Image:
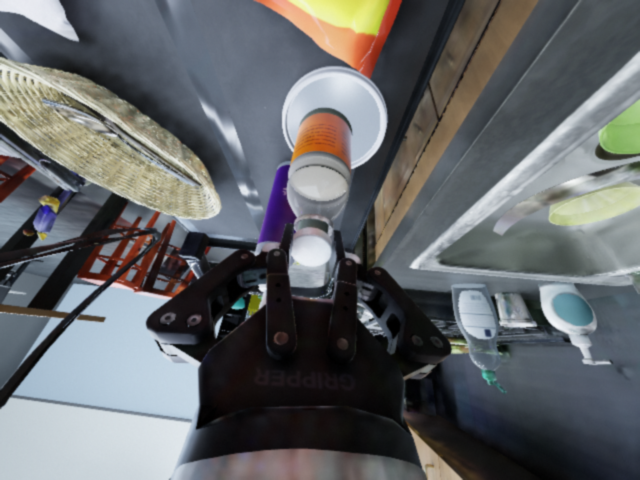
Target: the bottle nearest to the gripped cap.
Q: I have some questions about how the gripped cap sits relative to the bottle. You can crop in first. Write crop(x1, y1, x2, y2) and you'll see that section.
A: crop(260, 190, 360, 290)
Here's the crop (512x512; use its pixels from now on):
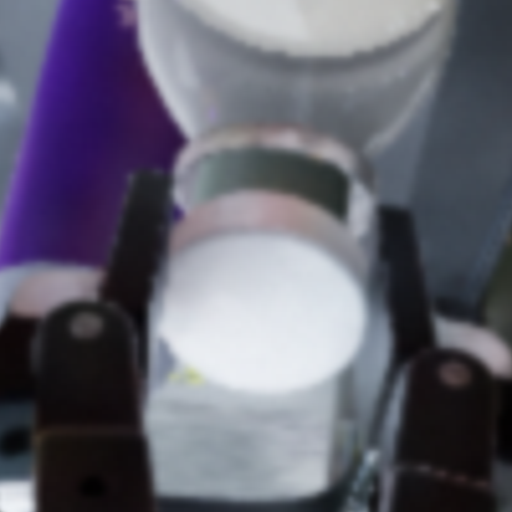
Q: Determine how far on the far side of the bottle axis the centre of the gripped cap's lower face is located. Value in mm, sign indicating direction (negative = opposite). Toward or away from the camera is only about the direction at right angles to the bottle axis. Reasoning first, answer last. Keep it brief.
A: Leading end at (264, 278), bottle at (276, 204)
Gap along the axis ≈ 14.3 mm
Pushed straight on, it lands at (273, 203)
Its miss has a component of 0.5 px closer to the camera
Scale that way ≈ 2.97 px/mm
Offset = 0.5 / 2.97 = 0.2 mm
Answer: -0.2
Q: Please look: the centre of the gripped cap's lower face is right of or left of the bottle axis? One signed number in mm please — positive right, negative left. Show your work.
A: Leading end at (264, 278), bottle at (276, 204)
Gap along the axis ≈ 14.3 mm
Pushed straight on, it lands at (273, 203)
Its miss has a component of 2.8 px left
Scale that way ≈ 5.91 px/mm
Offset = 2.8 / 5.91 = 0.5 mm
Answer: -0.5
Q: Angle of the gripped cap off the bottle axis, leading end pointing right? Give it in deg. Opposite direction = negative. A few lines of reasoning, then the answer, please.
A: Leading end at (264, 278)
10 mm back along its center line: (258, 320)
If it were straight, that would be at (256, 335)
The difference has a component of 0.0 px right
At about 6.38 px/mm, that's 0.0 / 6.38 = 0.0 mm
Its back end leans asin(0.0 / 10) = 0° that way
Answer: 0
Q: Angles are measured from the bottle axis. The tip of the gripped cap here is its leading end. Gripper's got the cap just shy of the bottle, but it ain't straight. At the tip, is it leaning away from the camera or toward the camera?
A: Away
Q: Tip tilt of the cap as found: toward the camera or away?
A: As found, the tip is tilted 23° away from the camera.
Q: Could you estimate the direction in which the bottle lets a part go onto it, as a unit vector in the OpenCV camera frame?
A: [0.10, -0.88, 0.46]
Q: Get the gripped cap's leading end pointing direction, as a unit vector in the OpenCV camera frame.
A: [0.05, -0.64, 0.77]
